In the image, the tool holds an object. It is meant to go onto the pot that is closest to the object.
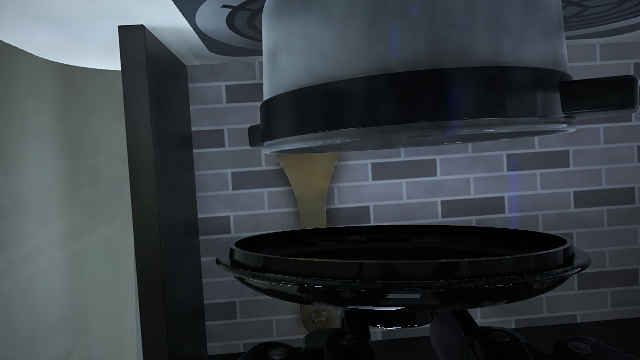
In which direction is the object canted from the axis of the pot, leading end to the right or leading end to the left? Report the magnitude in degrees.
right, 2°

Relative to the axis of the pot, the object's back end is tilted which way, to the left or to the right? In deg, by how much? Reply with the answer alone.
left, 2°
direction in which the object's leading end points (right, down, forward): [-0.03, -1.00, 0.02]
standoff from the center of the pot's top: 33.7 mm
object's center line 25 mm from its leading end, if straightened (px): (395, 306)
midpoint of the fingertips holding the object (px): (392, 310)
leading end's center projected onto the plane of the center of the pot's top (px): (386, 143)

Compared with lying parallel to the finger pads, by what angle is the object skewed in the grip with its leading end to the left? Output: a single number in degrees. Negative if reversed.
1

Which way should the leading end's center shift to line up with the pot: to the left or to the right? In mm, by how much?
right, 8.9 mm
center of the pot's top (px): (409, 144)
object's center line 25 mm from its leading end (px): (393, 307)

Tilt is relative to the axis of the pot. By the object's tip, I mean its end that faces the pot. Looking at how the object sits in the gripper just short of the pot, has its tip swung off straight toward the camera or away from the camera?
Its tip has swung 4° away from the camera.

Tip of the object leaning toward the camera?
No
